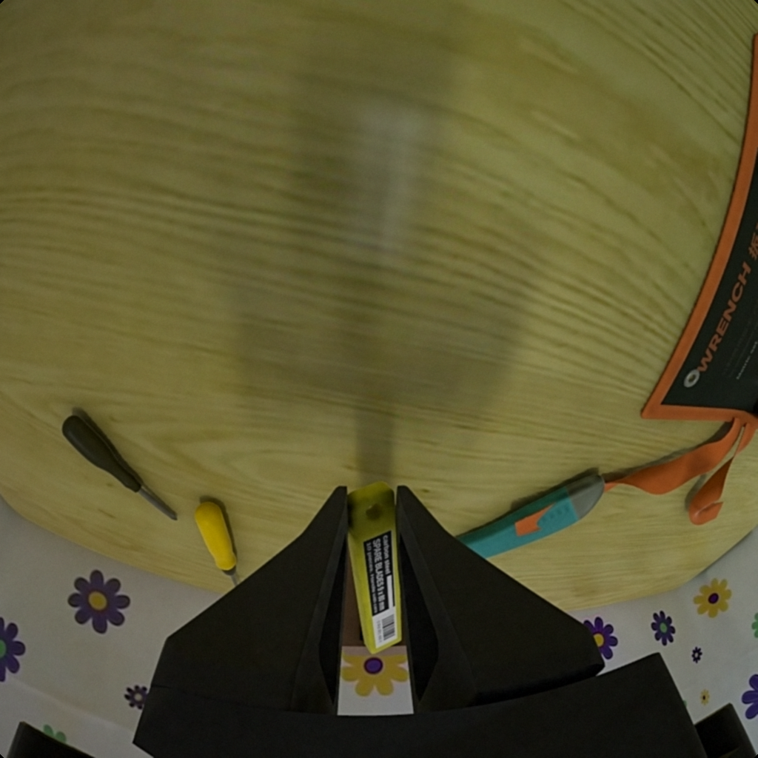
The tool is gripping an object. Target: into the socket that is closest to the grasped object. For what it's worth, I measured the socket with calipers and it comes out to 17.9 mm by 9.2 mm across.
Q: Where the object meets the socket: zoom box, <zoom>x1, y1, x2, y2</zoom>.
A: <zoom>320, 580, 440, 700</zoom>
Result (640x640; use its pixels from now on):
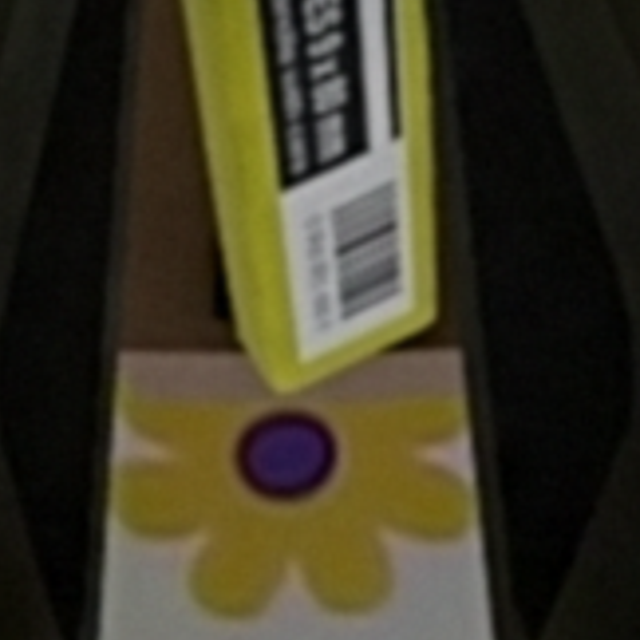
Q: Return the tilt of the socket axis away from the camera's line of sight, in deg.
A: 15°
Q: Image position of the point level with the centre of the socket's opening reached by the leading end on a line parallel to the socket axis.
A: (339, 339)
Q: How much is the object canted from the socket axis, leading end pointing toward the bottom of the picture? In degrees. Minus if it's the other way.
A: 13
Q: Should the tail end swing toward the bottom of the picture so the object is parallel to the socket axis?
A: Yes
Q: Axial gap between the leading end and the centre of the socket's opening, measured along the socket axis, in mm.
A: Can't tell exactly from nearly end-on: probably 0 to 7 mm. A side view would settle it.
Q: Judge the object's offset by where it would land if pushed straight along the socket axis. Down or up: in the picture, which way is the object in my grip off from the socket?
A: down
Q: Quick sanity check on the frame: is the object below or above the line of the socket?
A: Below
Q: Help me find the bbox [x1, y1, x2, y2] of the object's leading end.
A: [236, 262, 439, 401]
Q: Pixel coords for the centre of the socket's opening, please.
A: (296, 276)
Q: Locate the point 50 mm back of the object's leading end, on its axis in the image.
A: (311, 47)
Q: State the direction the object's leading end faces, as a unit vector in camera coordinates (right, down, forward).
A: [0.05, 0.92, 0.39]
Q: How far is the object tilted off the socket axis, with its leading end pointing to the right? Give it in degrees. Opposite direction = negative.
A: 1
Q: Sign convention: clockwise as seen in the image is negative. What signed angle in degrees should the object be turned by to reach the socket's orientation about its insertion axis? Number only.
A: -29
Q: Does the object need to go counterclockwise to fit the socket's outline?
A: No
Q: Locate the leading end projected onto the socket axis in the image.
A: (295, 266)
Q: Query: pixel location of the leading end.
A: (338, 331)
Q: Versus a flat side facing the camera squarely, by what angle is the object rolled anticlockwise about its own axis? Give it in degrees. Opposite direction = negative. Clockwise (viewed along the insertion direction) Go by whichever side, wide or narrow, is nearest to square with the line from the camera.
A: 25
